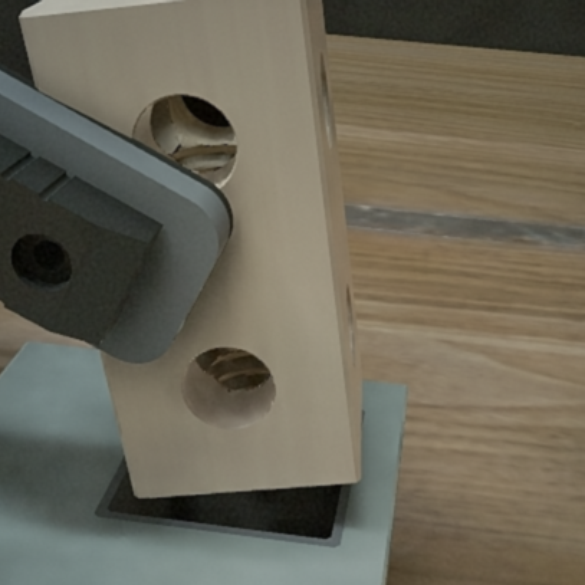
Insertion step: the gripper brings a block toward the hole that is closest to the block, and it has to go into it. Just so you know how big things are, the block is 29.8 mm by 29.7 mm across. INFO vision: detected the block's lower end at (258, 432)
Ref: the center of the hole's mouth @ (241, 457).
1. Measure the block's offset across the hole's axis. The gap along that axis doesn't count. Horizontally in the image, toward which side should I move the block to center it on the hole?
The left.
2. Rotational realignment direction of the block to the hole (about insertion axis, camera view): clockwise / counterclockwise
clockwise
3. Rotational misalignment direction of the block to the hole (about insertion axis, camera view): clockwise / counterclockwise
counterclockwise
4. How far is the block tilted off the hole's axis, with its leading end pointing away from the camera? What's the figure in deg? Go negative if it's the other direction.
-4
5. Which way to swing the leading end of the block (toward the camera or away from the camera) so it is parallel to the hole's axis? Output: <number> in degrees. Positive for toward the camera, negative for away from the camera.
-4
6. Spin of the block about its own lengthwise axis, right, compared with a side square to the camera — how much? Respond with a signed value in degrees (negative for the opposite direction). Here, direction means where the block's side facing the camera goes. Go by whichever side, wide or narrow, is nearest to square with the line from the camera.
-11
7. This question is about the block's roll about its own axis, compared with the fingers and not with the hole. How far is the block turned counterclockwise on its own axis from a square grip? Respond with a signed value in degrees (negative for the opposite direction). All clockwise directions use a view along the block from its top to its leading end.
8
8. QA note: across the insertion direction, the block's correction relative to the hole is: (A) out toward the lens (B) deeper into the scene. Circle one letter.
B
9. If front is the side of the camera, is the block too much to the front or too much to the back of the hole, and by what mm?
Too much to the front, 0.9 mm.
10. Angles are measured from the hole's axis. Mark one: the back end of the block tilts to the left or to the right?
left
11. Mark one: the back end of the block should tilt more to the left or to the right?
right
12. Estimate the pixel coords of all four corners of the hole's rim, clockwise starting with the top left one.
(167, 390), (356, 412), (330, 540), (105, 511)
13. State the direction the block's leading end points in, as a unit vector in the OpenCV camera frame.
[0.10, 0.89, 0.45]
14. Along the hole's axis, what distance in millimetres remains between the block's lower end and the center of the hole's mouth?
5.3 mm
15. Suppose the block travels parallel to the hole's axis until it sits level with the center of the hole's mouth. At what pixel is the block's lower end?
(257, 461)
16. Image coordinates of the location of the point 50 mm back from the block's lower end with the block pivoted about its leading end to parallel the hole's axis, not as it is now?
(265, 82)
